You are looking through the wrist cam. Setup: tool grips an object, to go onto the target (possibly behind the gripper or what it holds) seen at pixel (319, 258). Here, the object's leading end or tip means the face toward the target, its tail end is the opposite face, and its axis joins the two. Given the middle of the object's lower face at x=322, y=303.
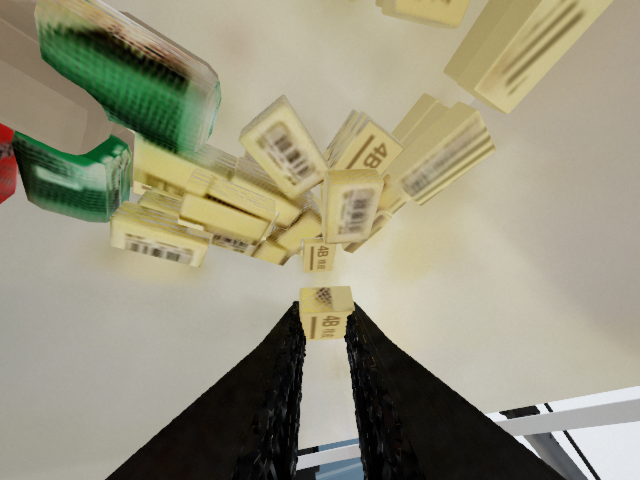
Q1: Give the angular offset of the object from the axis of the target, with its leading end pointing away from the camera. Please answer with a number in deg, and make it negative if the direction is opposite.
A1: 0
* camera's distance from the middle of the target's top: 12.1 cm
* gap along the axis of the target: 29.6 mm
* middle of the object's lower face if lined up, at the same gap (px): x=327, y=307
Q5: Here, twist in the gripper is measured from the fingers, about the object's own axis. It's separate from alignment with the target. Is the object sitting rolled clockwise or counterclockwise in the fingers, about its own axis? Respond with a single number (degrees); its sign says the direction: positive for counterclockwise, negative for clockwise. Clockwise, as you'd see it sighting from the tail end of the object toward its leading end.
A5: -5
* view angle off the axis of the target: 52 degrees
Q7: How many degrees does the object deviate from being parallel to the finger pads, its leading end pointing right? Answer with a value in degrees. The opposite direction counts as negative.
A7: -4
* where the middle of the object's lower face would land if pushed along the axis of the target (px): x=314, y=254
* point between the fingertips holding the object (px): x=324, y=311
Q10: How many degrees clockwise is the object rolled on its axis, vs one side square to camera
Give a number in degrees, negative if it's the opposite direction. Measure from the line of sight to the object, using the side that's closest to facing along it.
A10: 6
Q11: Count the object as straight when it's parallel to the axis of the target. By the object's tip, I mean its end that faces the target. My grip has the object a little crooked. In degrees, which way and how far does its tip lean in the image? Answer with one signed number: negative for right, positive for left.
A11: -3°
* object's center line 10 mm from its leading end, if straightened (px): x=325, y=325
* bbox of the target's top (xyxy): [303, 240, 338, 273]
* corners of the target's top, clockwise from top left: x=303, y=242, x=338, y=240, x=332, y=271, x=303, y=273
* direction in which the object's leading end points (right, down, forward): [-0.08, -0.73, 0.68]
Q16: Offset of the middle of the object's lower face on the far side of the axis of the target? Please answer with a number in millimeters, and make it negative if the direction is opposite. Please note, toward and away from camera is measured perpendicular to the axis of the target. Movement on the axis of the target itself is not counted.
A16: -4.1
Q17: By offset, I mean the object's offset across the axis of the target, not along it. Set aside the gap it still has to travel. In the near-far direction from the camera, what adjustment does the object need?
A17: Move it farther from the camera.
